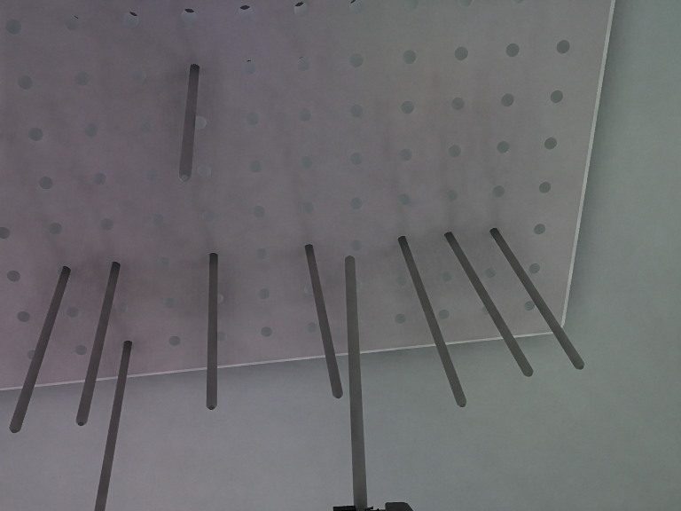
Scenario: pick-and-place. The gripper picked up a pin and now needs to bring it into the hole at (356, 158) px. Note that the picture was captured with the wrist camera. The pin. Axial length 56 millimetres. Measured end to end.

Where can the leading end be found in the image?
(349, 257)
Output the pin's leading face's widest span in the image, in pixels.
10
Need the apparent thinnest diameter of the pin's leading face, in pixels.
8
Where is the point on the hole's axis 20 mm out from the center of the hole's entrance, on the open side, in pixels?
(373, 202)
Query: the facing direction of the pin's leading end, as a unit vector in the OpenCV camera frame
[-0.02, -0.68, 0.74]
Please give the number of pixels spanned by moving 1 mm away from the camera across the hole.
4.7
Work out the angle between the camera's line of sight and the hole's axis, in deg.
24.3
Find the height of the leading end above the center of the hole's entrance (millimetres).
32.7
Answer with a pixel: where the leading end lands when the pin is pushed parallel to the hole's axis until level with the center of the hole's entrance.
(326, 176)
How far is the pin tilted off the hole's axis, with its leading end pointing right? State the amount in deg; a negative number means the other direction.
+9.7
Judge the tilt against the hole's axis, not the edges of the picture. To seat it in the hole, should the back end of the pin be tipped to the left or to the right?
right
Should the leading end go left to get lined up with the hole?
No
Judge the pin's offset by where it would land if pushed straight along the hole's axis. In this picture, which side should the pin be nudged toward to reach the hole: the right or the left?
It should be nudged toward the right.
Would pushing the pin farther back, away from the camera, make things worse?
Yes
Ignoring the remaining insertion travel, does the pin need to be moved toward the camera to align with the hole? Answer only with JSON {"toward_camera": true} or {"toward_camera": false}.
{"toward_camera": true}
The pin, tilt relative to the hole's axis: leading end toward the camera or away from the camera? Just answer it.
Toward
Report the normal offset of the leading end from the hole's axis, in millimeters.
6.9
